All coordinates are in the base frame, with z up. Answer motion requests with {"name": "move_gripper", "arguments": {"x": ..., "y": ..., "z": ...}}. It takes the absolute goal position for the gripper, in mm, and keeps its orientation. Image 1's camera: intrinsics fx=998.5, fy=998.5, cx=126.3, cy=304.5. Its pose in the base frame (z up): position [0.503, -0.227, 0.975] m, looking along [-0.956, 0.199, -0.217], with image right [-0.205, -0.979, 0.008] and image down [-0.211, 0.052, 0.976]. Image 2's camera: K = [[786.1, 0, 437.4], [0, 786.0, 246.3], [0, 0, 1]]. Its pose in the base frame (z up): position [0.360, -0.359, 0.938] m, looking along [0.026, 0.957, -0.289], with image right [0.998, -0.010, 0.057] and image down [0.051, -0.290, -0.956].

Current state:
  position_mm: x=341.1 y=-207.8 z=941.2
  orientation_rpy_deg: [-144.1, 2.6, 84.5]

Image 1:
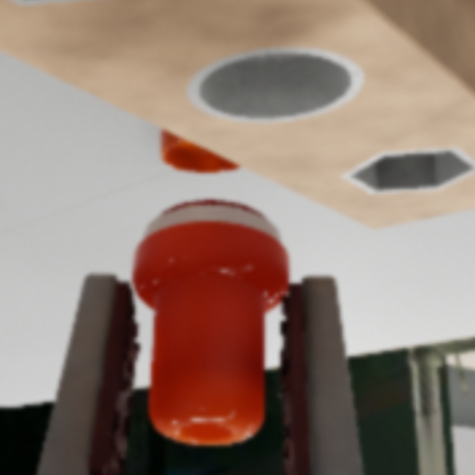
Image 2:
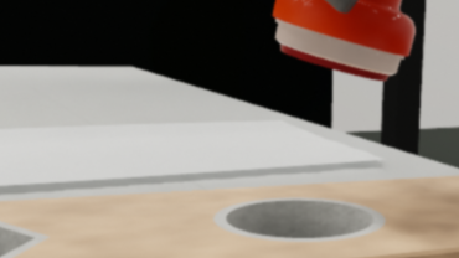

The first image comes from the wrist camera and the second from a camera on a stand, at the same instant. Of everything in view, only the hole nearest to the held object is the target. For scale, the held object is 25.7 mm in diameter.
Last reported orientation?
[-144.1, 2.6, 84.5]

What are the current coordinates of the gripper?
x=341.1 y=-207.8 z=941.2

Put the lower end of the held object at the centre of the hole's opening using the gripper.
{"name": "move_gripper", "arguments": {"x": 336.9, "y": -219.0, "z": 914.6}}
